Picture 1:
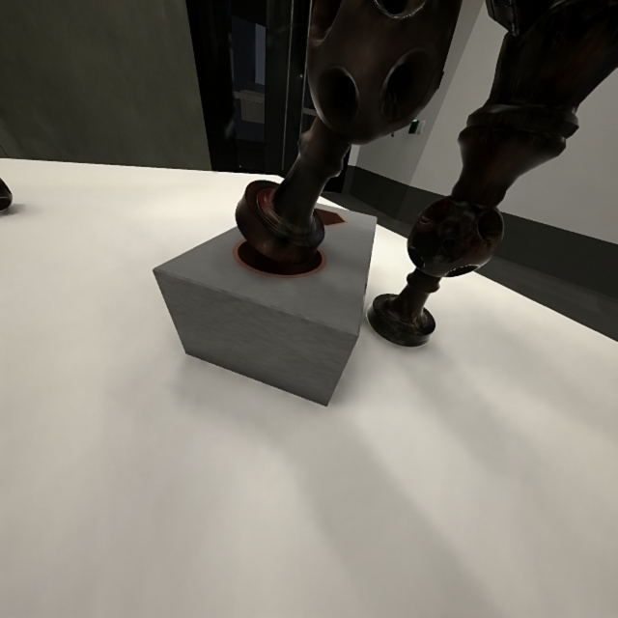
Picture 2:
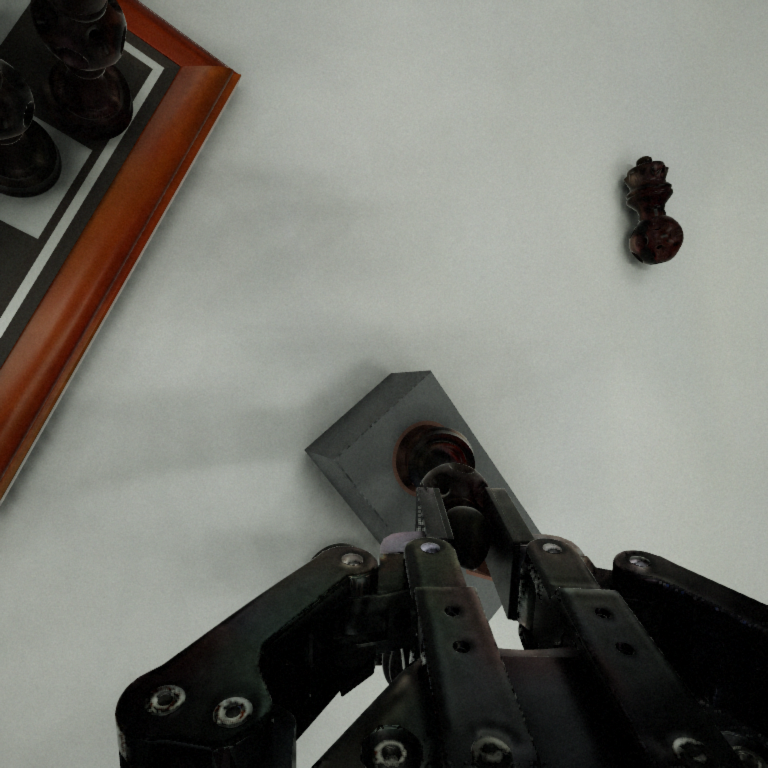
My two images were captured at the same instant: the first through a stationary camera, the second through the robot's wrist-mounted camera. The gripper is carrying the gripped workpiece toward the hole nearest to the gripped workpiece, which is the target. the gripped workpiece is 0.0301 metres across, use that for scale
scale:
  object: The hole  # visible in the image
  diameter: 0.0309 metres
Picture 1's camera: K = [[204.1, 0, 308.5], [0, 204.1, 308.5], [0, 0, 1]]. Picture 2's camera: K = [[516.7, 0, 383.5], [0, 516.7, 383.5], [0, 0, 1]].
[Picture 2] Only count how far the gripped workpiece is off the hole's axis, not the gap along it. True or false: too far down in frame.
False
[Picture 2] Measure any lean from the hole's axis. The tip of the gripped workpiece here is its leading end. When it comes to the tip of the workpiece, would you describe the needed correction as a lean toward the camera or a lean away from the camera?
Toward
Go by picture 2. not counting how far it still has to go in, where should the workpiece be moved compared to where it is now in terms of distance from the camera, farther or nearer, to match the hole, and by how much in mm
nearer, 2 mm
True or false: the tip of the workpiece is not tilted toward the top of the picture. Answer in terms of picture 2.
False
